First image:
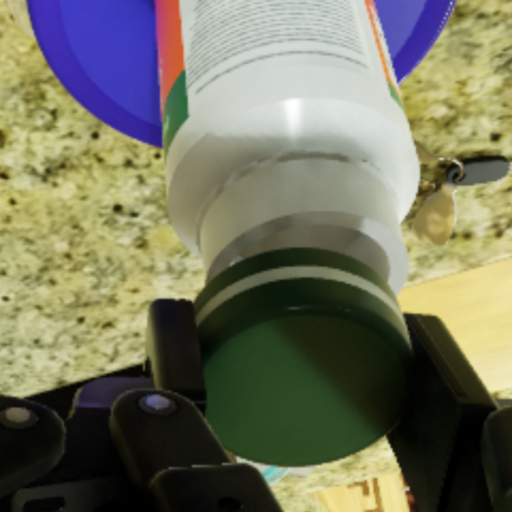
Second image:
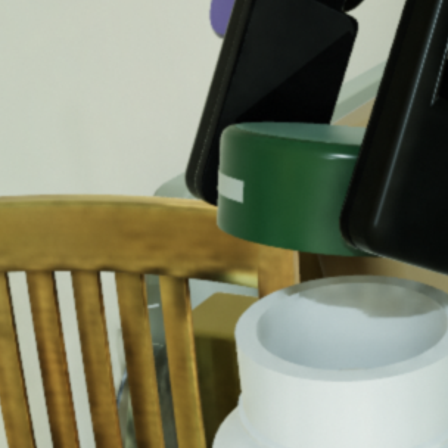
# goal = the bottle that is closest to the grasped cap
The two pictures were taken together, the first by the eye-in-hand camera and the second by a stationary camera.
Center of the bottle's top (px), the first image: (305, 281)
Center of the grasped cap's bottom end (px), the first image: (291, 335)
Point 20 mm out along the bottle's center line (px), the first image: (320, 369)
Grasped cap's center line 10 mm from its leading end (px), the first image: (296, 373)
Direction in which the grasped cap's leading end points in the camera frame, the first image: [0.05, -0.66, 0.75]
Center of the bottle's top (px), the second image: (351, 322)
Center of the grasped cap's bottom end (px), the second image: (337, 230)
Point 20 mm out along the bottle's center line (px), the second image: (345, 204)
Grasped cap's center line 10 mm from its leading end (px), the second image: (343, 167)
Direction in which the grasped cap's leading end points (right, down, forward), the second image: [-0.08, 0.96, 0.28]
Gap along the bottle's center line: 14.1 mm
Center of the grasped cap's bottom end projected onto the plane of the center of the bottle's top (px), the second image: (342, 310)
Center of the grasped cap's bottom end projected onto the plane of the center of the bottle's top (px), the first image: (282, 275)
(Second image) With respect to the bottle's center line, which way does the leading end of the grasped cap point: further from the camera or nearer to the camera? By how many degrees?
Nearer, 11 deg
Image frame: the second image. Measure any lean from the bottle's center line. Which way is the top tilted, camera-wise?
Away from the camera.
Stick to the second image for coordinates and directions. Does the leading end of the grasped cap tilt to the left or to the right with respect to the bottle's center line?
Left
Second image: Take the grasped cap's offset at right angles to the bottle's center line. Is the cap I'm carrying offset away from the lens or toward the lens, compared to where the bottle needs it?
It's offset away from the lens.
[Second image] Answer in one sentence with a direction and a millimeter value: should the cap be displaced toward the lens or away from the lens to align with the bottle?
It should be displaced 4.8 mm toward the lens.
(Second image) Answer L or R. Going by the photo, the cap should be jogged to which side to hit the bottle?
R
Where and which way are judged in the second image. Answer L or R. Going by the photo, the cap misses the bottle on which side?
L
